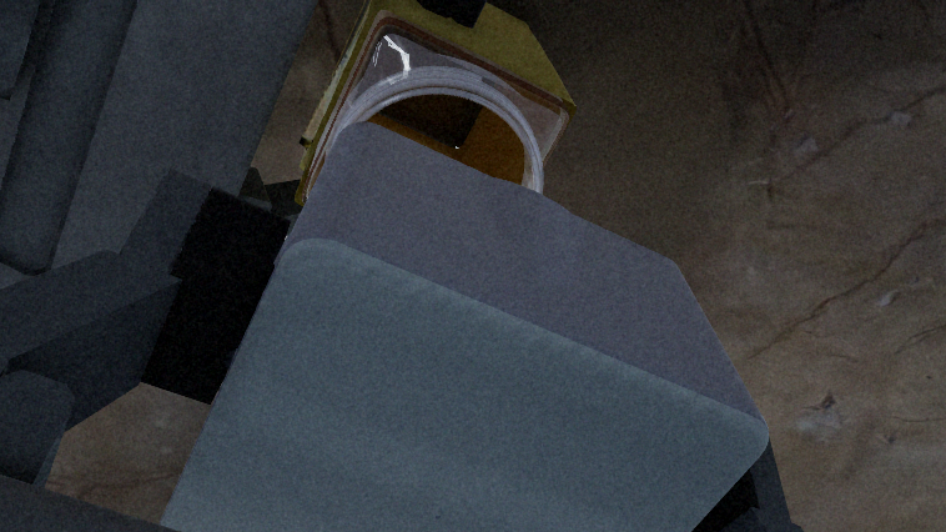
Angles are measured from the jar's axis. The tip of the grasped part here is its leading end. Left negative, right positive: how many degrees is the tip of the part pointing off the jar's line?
3.3°
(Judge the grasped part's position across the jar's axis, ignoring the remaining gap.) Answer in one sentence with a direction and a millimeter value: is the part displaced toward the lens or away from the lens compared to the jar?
It is displaced 7.4 mm toward the lens.
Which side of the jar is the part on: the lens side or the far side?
the lens side
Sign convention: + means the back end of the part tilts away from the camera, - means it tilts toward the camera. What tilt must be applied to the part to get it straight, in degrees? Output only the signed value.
-4.9
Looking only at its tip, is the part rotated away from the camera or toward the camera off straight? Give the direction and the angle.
Toward the camera, 4.9°
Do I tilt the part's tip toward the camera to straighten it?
No.
